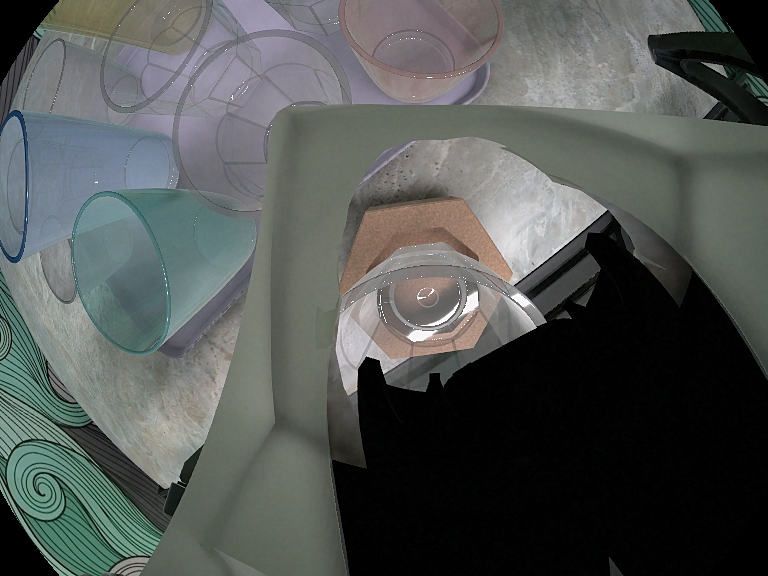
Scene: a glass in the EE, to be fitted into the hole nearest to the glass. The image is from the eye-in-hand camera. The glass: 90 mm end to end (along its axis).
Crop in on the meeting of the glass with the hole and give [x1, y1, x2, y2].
[310, 180, 570, 440]
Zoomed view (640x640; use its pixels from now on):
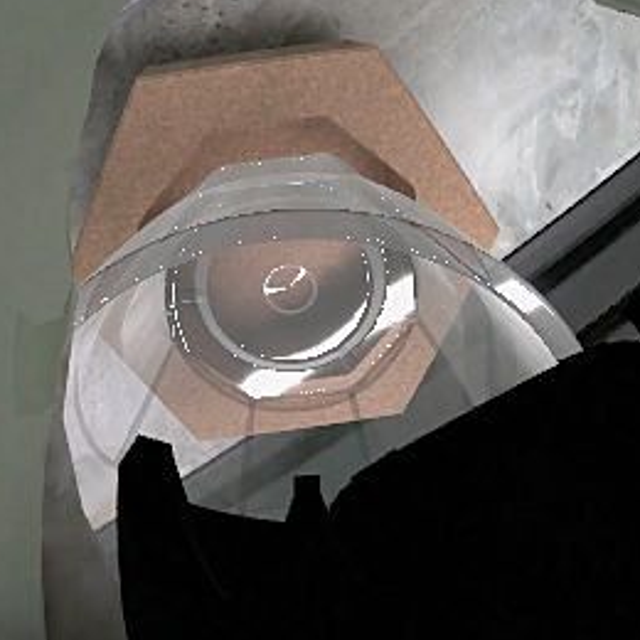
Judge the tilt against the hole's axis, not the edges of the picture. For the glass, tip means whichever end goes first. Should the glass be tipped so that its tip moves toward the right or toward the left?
Its tip should move toward the left.
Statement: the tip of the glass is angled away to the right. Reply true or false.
true
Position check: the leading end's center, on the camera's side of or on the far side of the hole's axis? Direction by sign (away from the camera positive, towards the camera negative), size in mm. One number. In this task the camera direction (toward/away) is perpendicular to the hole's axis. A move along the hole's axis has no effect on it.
3.7
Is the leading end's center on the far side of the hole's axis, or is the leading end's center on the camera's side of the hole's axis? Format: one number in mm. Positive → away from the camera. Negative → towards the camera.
3.7
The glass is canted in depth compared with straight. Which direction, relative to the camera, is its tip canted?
Away from the camera
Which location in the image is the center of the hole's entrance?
(284, 260)
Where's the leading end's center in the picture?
(289, 283)
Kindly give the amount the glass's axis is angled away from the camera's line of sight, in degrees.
20 degrees
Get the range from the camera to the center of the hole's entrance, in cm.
18.1 cm
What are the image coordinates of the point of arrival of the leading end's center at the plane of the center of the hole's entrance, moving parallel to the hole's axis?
(287, 274)
